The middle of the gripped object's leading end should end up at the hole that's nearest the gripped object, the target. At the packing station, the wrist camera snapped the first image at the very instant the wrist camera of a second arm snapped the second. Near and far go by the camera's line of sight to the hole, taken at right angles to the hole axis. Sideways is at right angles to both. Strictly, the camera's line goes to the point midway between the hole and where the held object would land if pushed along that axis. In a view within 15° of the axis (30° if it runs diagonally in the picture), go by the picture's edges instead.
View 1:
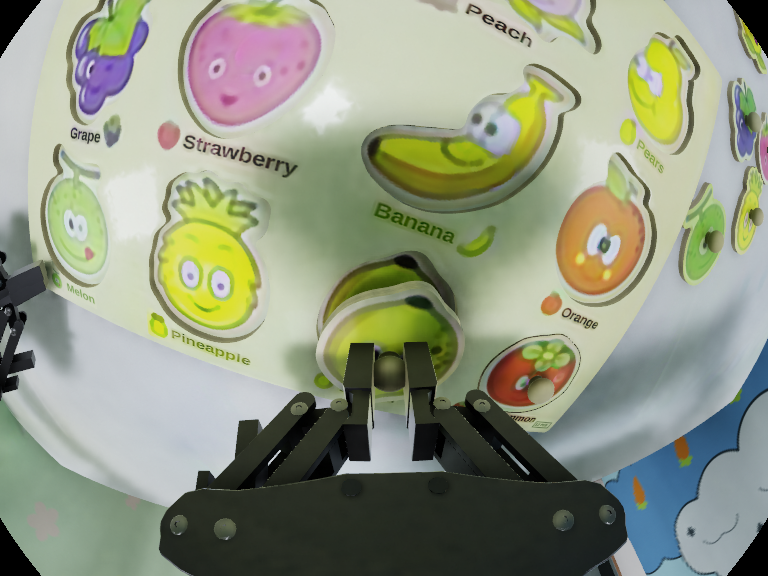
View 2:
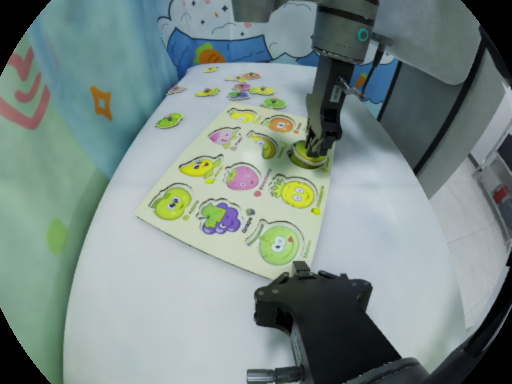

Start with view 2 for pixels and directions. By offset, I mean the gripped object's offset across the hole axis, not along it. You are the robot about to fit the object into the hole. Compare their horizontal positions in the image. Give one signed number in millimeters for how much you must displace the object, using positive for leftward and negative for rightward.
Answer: +3.1 mm
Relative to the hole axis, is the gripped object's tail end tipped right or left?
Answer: right
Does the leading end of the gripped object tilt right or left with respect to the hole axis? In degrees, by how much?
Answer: left, 10 deg
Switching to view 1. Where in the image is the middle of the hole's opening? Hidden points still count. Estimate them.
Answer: (388, 328)
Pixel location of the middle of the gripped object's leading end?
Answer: (389, 349)
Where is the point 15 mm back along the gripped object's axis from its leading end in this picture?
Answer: (390, 385)
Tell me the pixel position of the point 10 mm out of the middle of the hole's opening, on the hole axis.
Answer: (390, 345)
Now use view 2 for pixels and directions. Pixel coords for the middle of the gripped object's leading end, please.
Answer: (309, 153)
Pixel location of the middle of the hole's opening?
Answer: (305, 157)
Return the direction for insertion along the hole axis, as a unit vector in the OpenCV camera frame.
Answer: [-0.01, 0.60, 0.80]
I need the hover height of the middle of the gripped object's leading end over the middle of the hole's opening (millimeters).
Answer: 8.1 mm
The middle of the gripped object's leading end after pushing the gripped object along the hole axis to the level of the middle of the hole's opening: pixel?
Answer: (307, 157)
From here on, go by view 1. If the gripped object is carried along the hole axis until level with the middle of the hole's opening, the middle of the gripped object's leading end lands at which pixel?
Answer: (388, 335)
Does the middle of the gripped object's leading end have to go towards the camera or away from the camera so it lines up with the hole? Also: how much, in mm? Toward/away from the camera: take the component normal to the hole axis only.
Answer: towards, 3.2 mm
